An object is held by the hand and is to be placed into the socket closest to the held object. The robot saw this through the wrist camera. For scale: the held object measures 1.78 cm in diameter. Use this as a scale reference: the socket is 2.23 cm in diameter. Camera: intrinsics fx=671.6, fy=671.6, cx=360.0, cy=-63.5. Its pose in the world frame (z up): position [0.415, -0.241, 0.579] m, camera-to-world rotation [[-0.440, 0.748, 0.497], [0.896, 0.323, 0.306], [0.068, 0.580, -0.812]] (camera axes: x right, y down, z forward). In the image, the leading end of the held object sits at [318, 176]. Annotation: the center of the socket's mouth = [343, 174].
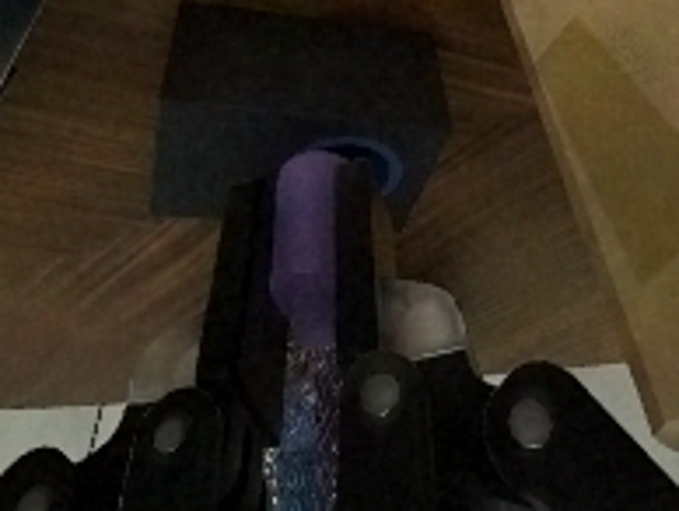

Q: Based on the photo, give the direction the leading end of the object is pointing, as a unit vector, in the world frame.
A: [0.03, 0.04, -1.00]
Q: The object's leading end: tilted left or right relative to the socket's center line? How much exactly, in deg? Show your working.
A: Leading end at [318, 176]
30 mm back along its center line: [316, 320]
If it were straight, that would be at [321, 324]
The difference has a component of 4.0 px left
At about 5.73 px/mm, that's 4.0 / 5.73 = 0.7 mm
Its tail end leans asin(0.7 / 30) = 1° that way, so its leading end points right
So: Right, 1 deg
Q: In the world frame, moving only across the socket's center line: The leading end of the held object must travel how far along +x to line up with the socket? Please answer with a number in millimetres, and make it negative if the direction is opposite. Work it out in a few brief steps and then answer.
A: Move right ≈ 5.5 mm, along [-0.44, 0.90, 0.00]
Move farther from the camera ≈ 12.4 mm, along [0.90, 0.44, 0.00]
x: 5.5 × -0.44 + 12.4 × 0.9 = 8.7 mm
So: 8.7
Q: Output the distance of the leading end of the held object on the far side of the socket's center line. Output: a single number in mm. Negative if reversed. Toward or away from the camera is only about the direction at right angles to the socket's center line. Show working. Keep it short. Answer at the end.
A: Leading end at [318, 176], socket at [343, 174]
Gap along the axis ≈ 8.6 mm
Pushed straight in, it lands at [317, 142]
Its miss has a component of 33.8 px closer to the camera
Scale that way ≈ 2.73 px/mm
Offset = 33.8 / 2.73 = 12.4 mm
So: -12.4
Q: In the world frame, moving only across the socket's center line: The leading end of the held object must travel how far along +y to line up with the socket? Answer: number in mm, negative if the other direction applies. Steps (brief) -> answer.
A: Move right ≈ 5.5 mm, along [-0.44, 0.90, 0.00]
Move farther from the camera ≈ 12.4 mm, along [0.90, 0.44, 0.00]
y: 5.5 × 0.9 + 12.4 × 0.44 = 10.4 mm
So: 10.4
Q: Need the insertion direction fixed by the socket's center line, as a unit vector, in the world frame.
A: [0.00, 0.00, -1.00]
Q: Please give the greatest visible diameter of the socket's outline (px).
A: 95 px
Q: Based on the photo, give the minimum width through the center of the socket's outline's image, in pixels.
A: 57 px
